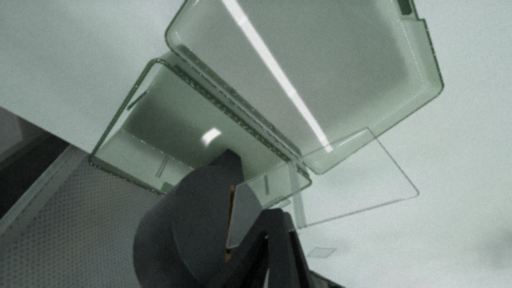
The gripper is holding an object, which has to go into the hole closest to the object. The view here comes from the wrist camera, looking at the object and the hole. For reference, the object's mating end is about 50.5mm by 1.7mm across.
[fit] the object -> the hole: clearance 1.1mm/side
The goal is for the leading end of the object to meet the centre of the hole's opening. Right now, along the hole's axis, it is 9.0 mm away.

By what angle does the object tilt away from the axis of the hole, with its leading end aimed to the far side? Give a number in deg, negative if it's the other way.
-3
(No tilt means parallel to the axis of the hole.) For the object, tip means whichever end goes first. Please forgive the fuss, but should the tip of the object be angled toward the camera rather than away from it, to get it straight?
No
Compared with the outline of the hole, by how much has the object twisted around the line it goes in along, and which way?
Clockwise, 4°.
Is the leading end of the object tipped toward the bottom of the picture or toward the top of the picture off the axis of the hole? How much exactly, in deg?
up, 8 degrees
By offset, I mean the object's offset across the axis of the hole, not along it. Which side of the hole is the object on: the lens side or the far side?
the lens side
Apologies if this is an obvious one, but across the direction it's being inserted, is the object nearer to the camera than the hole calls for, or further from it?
nearer
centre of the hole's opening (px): [230, 217]
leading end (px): [232, 212]
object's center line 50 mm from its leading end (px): [290, 190]
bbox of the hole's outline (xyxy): [226, 189, 233, 254]
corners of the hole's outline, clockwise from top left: [230, 189], [233, 191], [230, 254], [226, 252]
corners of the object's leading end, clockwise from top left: [236, 185], [237, 186], [227, 249], [225, 248]
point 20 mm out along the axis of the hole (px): [247, 207]
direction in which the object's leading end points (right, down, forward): [-0.80, 0.44, 0.40]
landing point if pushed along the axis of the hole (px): [224, 217]
